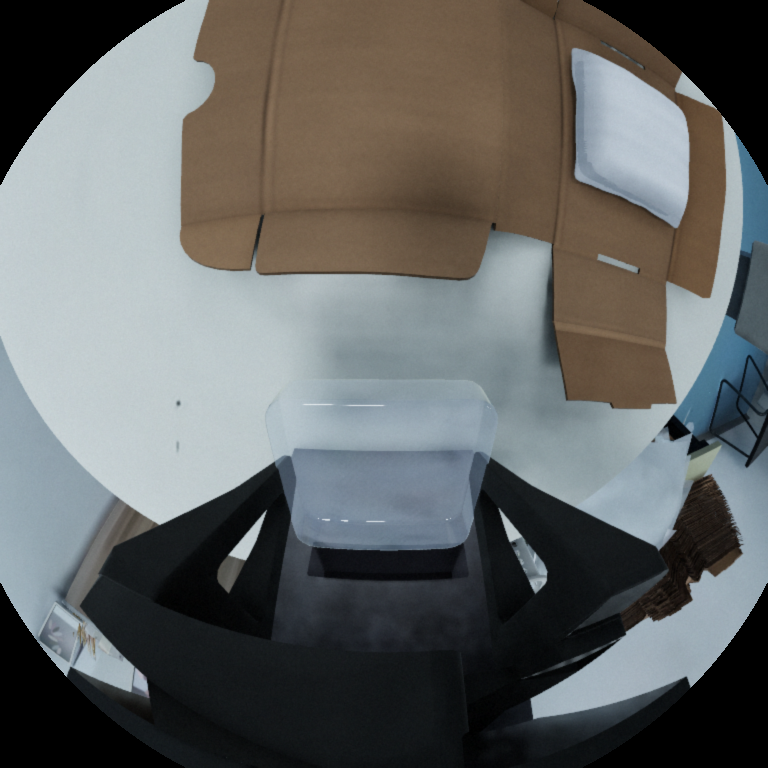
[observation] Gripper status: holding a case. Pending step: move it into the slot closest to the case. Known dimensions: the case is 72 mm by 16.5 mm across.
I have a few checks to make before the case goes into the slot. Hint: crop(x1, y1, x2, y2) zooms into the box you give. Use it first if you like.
crop(230, 320, 550, 640)
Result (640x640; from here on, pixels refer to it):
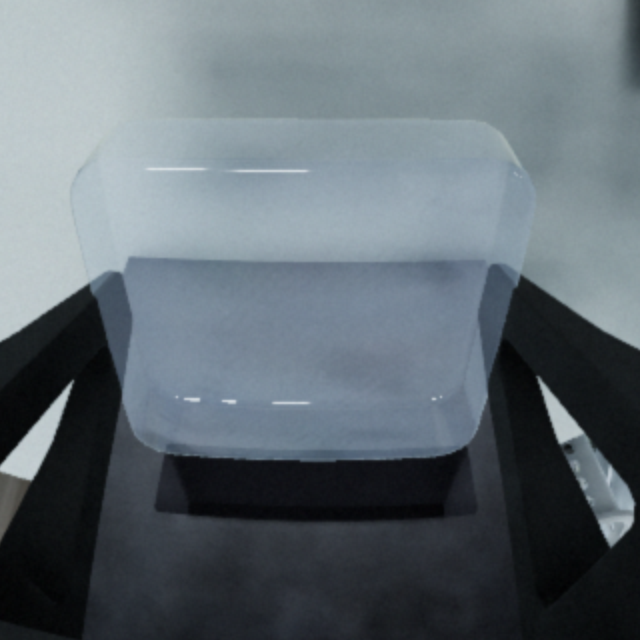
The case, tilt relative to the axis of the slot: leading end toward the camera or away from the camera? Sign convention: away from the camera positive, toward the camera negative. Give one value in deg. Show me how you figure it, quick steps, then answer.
Leading end at [304, 432]
50 mm back along its center line: [302, 255]
If it were straight, that would be at [300, 276]
The difference has a component of 21.9 px away from the camera
At about 4.11 px/mm, that's 21.9 / 4.11 = 5.3 mm
Its rear end leans asin(5.3 / 50) = 6° that way, so its leading end points toward the camera
Answer: -6
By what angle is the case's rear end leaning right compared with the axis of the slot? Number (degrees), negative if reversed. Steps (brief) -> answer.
Leading end at [304, 432]
50 mm back along its center line: [302, 255]
If it were straight, that would be at [300, 276]
The difference has a component of 2.0 px right
At about 6.03 px/mm, that's 2.0 / 6.03 = 0.3 mm
Its rear end leans asin(0.3 / 50) = 0° that way
Answer: 0
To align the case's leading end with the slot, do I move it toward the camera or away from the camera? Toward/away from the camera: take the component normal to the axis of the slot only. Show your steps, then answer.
Leading end at [304, 432], slot at [316, 484]
Gap along the axis ≈ 16.2 mm
Pushed straight in, it lands at [304, 464]
Its miss has a component of 20.0 px away from the camera
Scale that way ≈ 3.55 px/mm
Offset = 20.0 / 3.55 = 5.6 mm
Answer: toward
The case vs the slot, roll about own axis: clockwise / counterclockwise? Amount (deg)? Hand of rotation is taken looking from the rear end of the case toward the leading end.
counterclockwise, 1°
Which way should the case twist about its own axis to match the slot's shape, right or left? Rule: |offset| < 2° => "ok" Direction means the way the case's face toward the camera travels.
ok
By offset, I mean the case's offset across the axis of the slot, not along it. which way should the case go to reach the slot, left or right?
right
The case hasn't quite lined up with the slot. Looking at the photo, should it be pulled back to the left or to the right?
It should be pulled back to the right.
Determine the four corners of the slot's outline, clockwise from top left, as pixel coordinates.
[166, 442], [467, 444], [478, 514], [153, 511]
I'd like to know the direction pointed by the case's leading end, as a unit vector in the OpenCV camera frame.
[0.00, 0.91, 0.41]
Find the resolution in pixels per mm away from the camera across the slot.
3.6
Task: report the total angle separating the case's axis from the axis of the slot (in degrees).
6°
